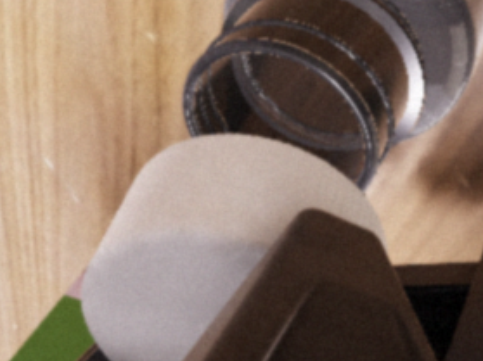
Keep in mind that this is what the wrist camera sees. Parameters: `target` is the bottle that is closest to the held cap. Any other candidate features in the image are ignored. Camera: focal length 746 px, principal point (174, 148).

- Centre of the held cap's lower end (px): (251, 239)
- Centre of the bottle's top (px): (272, 135)
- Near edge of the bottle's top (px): (317, 63)
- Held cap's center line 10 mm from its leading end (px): (234, 291)
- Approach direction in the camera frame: [0.50, -0.59, 0.63]
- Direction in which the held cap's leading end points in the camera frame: [0.30, -0.60, 0.74]
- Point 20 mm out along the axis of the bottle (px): (212, 219)
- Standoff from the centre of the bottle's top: 17.8 mm
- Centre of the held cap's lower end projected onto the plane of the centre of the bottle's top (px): (300, 163)
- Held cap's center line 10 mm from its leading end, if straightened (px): (219, 290)
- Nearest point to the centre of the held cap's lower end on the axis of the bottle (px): (220, 208)
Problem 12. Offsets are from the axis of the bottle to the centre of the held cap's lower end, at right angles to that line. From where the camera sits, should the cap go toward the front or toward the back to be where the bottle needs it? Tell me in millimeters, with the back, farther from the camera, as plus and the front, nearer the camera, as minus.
-1.8 mm
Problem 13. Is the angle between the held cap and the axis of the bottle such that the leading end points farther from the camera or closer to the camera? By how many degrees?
Farther, 8 deg
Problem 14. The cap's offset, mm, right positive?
6.1 mm
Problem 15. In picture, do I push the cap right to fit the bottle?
No
